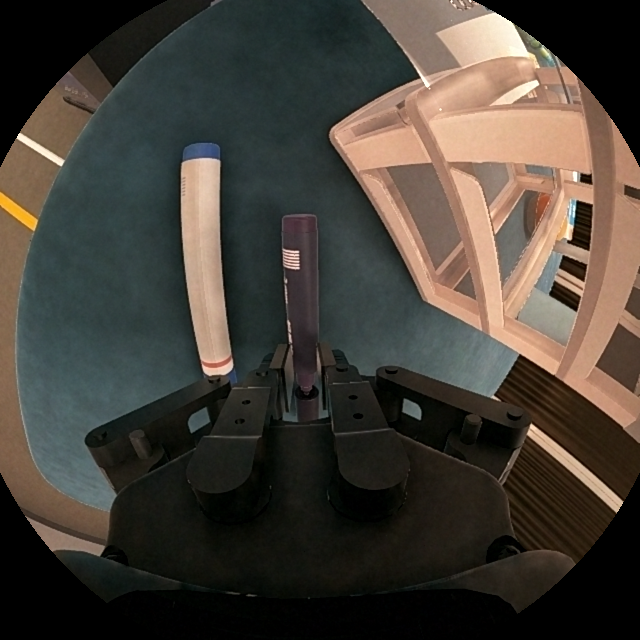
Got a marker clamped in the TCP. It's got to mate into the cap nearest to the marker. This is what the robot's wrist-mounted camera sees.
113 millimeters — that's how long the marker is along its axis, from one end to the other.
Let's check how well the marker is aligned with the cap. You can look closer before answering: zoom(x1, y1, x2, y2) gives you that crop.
zoom(260, 360, 360, 460)
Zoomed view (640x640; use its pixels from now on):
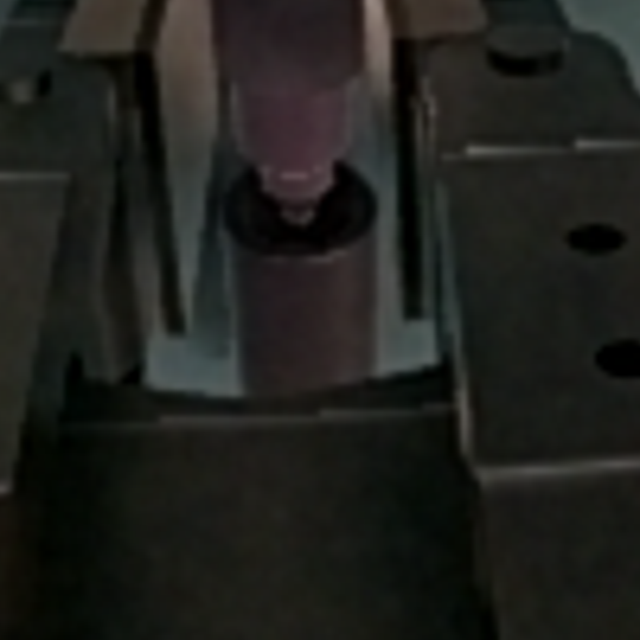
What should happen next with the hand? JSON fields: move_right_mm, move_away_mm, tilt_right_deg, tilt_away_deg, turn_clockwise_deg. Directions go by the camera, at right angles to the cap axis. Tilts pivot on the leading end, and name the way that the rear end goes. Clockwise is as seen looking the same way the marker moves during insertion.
{"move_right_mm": 0.0, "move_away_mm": 5.5, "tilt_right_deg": 0, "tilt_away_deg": 4, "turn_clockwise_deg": 0}
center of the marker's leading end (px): [299, 220]
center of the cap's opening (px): [299, 204]
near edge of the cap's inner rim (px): [301, 243]
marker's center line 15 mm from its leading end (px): [294, 120]
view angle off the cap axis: 47°
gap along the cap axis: 0.0028 m
